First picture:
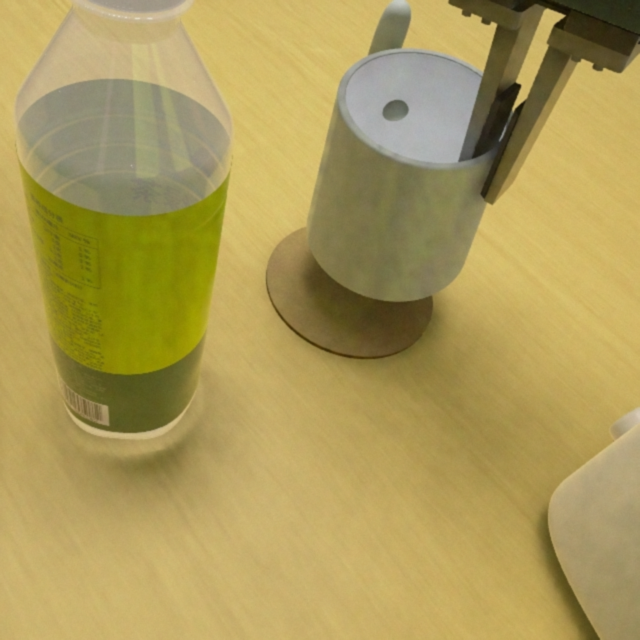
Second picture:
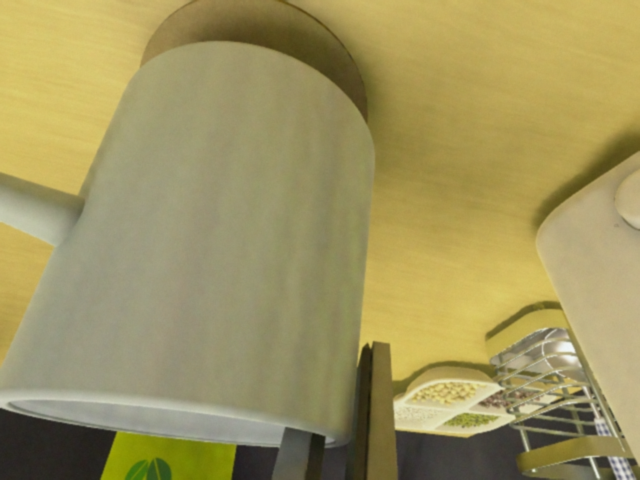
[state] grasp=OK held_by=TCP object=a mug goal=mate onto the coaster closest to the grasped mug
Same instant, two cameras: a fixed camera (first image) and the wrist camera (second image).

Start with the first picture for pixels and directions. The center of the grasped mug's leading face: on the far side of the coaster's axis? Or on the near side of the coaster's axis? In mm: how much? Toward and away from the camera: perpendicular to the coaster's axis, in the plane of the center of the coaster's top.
far side, 7.6 mm

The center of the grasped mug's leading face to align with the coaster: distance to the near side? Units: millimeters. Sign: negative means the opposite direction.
+7.6
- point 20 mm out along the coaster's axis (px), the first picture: (360, 261)
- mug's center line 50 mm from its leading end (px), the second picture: (222, 281)
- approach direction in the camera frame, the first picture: [-0.22, 0.59, 0.78]
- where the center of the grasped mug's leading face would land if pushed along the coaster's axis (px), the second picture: (265, 103)

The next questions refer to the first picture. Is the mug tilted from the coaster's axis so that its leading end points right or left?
right

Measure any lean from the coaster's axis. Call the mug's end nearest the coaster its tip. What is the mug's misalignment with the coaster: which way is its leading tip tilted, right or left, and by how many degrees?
Right, 5 degrees
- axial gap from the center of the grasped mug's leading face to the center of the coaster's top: 38.7 mm
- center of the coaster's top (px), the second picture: (255, 122)
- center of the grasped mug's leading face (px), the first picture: (386, 235)
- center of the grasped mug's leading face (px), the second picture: (252, 158)
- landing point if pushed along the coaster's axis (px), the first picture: (367, 280)

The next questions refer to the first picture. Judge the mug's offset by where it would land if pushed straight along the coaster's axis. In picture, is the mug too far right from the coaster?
Yes

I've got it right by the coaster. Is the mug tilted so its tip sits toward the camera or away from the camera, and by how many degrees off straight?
Tip away from the camera, 7°
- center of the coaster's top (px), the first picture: (351, 284)

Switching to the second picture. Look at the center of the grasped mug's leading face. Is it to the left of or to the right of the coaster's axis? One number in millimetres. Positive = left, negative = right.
-2.0

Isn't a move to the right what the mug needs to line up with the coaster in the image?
No

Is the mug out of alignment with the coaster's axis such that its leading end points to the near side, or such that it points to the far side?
near side
